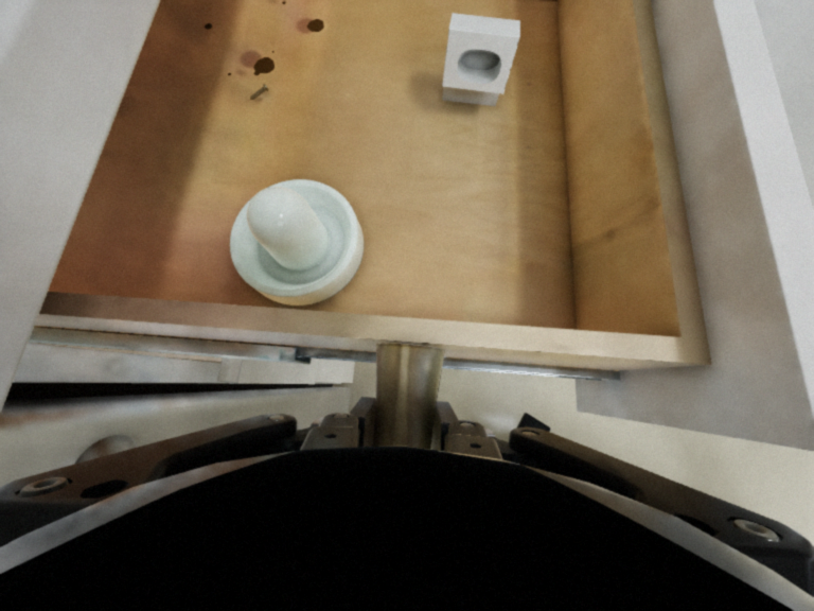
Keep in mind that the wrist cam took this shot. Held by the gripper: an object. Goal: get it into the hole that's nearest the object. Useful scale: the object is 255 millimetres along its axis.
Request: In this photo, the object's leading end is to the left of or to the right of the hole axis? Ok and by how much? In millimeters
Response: 16.5 mm left

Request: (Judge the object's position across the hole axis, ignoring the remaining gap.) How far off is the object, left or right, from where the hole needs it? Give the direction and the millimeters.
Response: 16.5 mm left

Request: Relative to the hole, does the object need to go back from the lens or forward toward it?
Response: Forward toward the lens, 14.1 mm.

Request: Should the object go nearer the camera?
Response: Yes

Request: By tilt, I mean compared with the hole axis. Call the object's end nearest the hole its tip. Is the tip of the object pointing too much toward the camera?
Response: Yes

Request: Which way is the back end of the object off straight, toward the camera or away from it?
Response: Away from the camera, by 13°.

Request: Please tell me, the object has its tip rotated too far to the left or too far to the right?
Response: Too far to the left.

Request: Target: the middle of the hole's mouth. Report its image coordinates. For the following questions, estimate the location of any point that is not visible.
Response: [478, 67]

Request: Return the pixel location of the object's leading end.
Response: [410, 346]

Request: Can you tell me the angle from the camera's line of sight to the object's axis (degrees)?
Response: 83

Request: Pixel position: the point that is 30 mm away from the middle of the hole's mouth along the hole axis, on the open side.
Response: [476, 88]

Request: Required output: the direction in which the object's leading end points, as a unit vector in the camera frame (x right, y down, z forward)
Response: [0.10, -0.96, 0.25]

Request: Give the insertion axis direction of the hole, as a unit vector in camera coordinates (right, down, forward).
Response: [0.16, -0.88, 0.45]

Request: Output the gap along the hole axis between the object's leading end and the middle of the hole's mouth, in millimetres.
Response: 227.9

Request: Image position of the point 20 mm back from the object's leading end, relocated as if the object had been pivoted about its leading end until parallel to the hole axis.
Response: [403, 388]

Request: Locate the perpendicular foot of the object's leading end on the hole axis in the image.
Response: [448, 340]

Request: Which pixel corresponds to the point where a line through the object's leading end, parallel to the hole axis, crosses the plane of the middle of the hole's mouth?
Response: [455, 85]

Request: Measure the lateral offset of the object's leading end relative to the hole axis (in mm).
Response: 21.7
